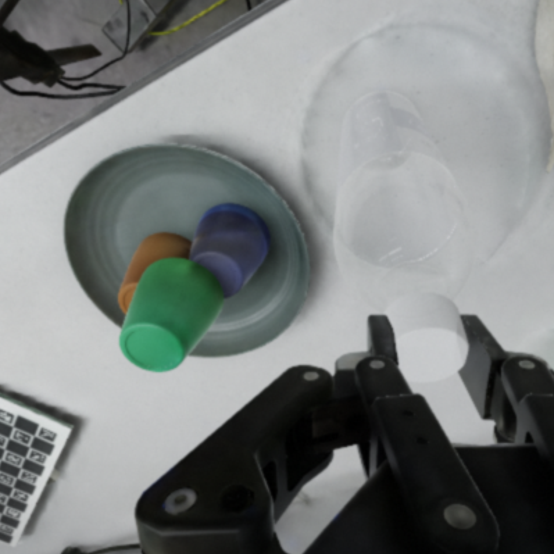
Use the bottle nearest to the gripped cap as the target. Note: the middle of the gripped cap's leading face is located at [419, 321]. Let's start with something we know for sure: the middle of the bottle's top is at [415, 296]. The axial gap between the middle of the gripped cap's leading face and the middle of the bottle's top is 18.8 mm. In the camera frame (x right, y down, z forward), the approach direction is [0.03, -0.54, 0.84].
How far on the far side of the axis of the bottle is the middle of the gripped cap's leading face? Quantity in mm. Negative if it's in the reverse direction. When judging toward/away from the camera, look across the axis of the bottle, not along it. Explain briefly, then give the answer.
Leading end at [419, 321], bottle at [415, 296]
Gap along the axis ≈ 18.8 mm
Pushed straight on, it lands at [414, 293]
Its miss has a component of 3.4 px nearer to the camera
Scale that way ≈ 1.98 px/mm
Offset = 3.4 / 1.98 = 1.7 mm
=> -1.7
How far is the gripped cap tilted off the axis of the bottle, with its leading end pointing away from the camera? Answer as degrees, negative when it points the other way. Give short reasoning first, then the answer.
If it were straight, the gripped cap would be seen about 38° from end-on
It's seen about 46° from end-on
Its back end leans 46 - 38 = 8° further from the camera, so its leading end points nearer to the camera
=> -8
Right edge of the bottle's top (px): [455, 289]
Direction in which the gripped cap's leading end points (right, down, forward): [0.00, -0.65, 0.76]
